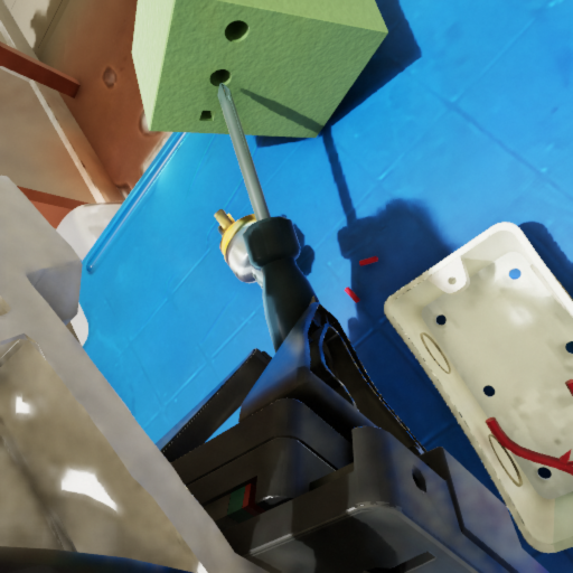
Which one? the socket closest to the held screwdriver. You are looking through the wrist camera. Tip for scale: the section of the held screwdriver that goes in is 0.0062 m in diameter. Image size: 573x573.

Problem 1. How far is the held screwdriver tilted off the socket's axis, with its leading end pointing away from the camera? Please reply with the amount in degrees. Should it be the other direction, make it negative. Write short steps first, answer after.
If it were straight, the held screwdriver would be seen about 48° from end-on
It's seen about 54° from end-on
Its tail end leans 54 - 48 = 6° away from the camera, so its leading end points towards the camera
Answer: -6

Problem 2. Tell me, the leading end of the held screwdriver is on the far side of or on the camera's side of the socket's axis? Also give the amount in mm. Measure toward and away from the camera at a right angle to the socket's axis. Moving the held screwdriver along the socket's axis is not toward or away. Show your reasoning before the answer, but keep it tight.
Leading end at (221,83), socket at (220,78)
Gap along the axis ≈ 2.7 mm
Pushed straight in, it lands at (219,78)
Its miss has a component of 0.3 px away from the camera
Scale that way ≈ 1.69 px/mm
Offset = 0.3 / 1.69 = 0.2 mm
Answer: 0.2 mm to the far side
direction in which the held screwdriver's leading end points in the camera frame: [-0.30, -0.94, 0.18]
